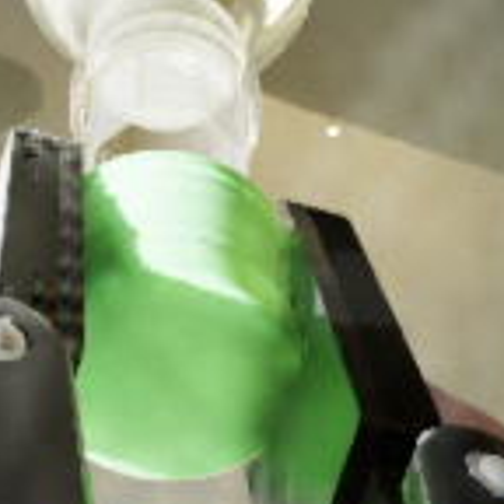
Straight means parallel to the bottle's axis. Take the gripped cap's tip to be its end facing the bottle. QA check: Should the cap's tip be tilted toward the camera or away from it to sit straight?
The tip should be tilted 6° away from the camera.
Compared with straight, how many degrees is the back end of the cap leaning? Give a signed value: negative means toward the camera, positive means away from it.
+6°
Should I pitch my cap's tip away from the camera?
Yes.
